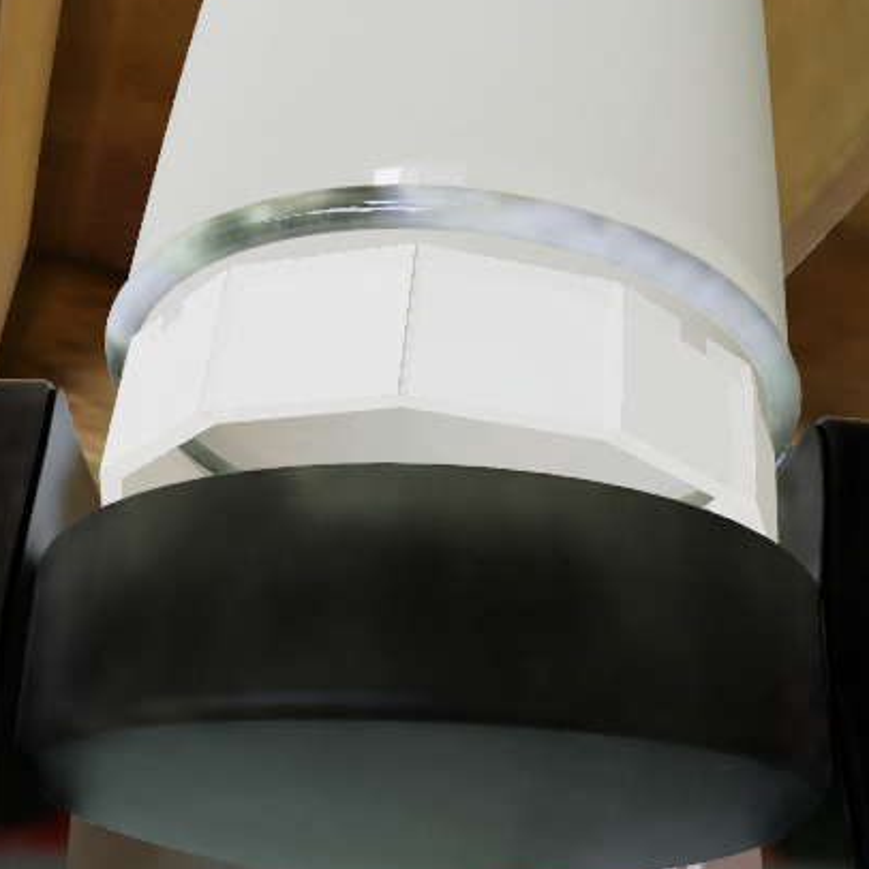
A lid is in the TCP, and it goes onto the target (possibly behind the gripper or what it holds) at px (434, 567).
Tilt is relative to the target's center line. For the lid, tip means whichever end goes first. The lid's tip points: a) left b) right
a
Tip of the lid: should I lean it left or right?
Right.
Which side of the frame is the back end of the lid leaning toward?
Right
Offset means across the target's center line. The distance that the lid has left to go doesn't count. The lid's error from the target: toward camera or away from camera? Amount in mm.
Away from camera, 2 mm.
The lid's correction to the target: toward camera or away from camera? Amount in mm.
Toward camera, 2 mm.
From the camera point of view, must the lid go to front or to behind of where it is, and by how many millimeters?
To front, 2 mm
